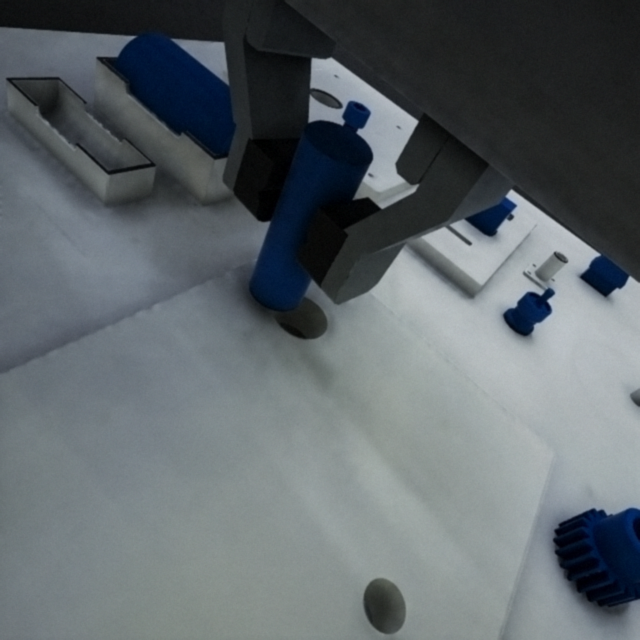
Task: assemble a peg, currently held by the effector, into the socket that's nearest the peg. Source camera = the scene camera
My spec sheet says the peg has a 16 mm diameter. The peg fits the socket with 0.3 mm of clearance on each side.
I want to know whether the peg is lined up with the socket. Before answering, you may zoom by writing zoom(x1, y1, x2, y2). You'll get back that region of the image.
zoom(110, 60, 430, 380)
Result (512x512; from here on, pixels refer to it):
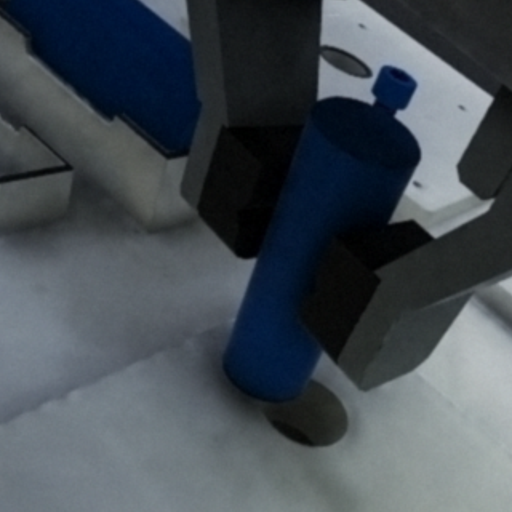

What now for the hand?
Swing the peg's rear end 4° further from the camera, pivoting on its bottom. Move the peg 9.7 mm to the right and 2.9 mm nearer to the camera. Then push it straight in.

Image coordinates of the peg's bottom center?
(264, 369)

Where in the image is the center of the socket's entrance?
(305, 408)

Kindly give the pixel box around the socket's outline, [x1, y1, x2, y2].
[261, 374, 347, 445]

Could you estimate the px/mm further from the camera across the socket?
3.7

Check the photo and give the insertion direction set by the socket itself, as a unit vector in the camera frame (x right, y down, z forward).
[-0.39, 0.64, 0.66]

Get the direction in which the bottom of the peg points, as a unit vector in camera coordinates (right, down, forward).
[-0.35, 0.61, 0.71]

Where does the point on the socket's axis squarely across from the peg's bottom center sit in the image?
(307, 404)

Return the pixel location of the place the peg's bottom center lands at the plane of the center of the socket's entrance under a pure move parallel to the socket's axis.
(262, 374)

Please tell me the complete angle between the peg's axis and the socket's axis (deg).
4°
